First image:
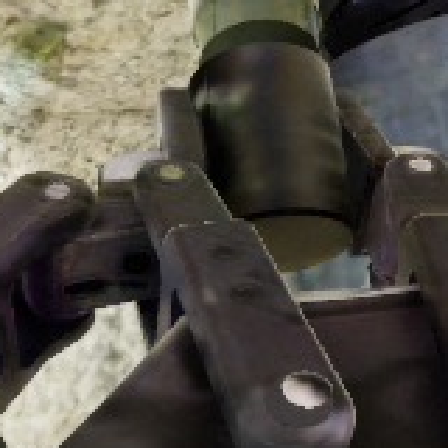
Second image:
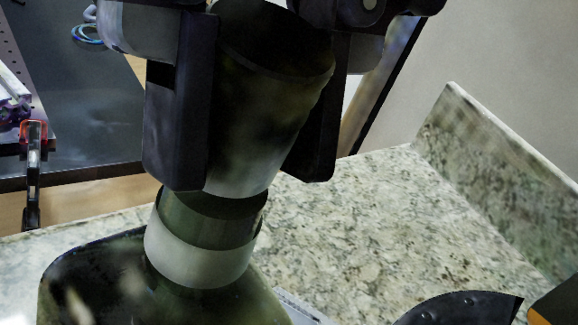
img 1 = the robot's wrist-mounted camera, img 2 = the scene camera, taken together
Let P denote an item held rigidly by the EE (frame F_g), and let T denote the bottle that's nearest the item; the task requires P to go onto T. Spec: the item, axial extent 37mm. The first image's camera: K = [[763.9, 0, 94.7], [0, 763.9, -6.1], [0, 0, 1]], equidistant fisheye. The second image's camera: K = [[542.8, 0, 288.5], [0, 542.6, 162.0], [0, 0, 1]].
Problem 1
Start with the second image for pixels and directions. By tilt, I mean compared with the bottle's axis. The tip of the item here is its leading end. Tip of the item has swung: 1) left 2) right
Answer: 1

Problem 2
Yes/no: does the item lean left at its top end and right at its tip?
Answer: no

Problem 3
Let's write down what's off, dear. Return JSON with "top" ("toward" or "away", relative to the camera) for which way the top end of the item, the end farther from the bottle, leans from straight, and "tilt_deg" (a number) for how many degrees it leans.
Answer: {"top": "toward", "tilt_deg": 2}

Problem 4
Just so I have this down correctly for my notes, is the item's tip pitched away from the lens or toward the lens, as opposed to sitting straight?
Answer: Away

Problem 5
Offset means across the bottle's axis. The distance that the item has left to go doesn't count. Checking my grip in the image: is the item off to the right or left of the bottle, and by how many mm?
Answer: Left, 2.0 mm

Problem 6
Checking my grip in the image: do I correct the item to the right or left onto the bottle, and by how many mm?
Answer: Right, 2.0 mm

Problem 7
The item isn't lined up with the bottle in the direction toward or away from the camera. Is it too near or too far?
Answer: Too far

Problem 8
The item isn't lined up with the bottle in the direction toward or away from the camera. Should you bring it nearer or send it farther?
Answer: Nearer
